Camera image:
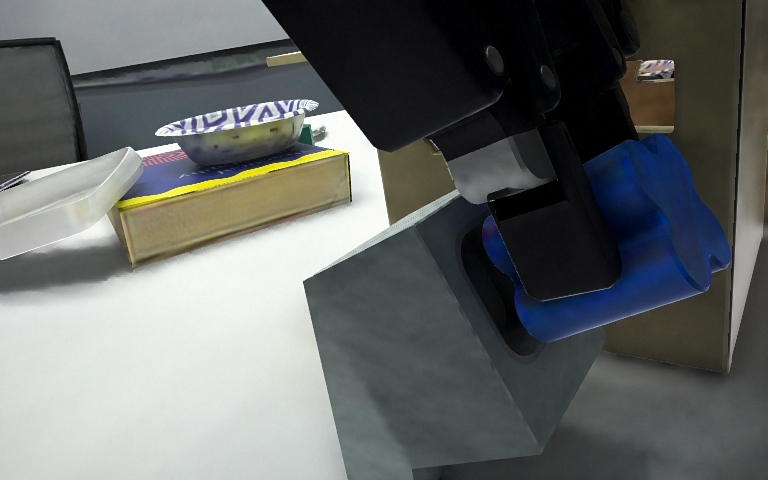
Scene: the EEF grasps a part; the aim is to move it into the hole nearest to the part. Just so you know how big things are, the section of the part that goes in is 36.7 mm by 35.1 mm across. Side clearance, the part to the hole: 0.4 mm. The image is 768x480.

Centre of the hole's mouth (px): [515, 277]
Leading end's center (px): [535, 268]
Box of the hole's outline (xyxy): [460, 208, 562, 355]
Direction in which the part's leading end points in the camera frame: [-0.64, 0.38, 0.67]
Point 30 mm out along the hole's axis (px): [618, 239]
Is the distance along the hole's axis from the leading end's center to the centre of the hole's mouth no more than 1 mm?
No
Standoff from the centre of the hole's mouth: 0.0067 m
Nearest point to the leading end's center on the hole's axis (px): [536, 269]
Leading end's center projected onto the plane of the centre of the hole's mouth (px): [515, 276]
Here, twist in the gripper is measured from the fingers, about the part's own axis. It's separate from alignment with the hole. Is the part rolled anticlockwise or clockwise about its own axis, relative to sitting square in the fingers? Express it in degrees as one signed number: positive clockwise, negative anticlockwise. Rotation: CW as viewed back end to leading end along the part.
7
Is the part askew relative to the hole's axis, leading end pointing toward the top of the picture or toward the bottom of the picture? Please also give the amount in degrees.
Down, 3 deg
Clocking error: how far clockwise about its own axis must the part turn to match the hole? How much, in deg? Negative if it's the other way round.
-10
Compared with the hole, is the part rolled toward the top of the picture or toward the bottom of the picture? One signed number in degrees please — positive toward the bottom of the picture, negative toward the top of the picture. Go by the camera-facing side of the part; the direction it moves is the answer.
-10
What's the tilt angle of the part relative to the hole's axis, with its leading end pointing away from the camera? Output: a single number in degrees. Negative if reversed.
1
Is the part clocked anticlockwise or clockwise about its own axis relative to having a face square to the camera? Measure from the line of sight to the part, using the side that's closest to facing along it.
Anticlockwise
